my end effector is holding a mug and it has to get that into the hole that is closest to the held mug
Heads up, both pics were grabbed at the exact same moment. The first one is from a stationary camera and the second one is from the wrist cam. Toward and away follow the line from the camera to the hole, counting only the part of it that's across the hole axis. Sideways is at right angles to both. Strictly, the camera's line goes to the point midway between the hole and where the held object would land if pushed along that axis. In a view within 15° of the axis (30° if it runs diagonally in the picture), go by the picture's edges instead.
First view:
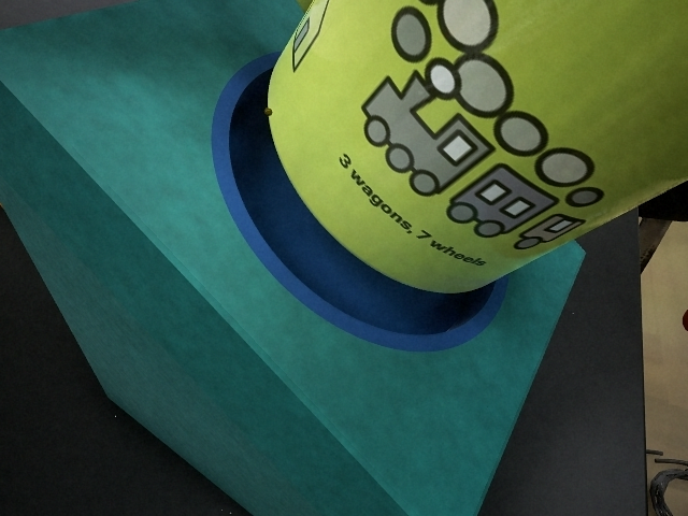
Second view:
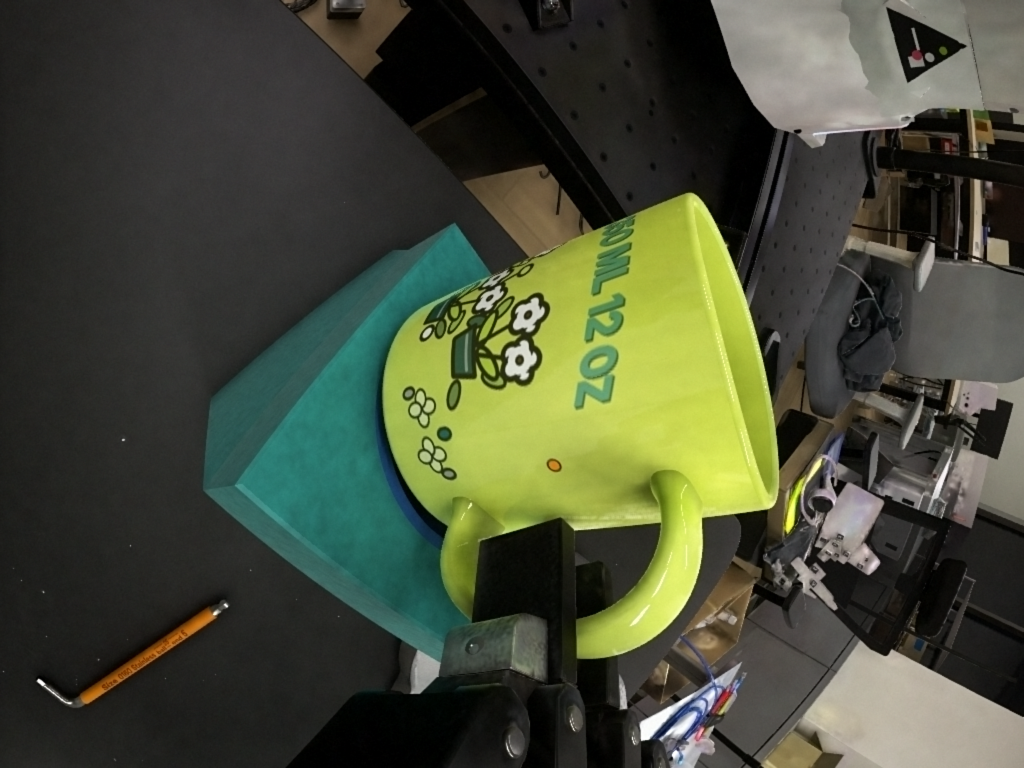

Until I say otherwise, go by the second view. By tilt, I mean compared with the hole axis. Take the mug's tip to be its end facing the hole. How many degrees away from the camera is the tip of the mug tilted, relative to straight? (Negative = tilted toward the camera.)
-2°

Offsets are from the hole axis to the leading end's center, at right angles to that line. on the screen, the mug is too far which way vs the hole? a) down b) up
b

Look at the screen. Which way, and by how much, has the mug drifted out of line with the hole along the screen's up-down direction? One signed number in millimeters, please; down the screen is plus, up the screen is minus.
-7 mm

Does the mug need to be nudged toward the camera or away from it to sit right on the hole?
Away from it

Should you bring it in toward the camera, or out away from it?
Out away from it

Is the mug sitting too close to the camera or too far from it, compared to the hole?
Too close
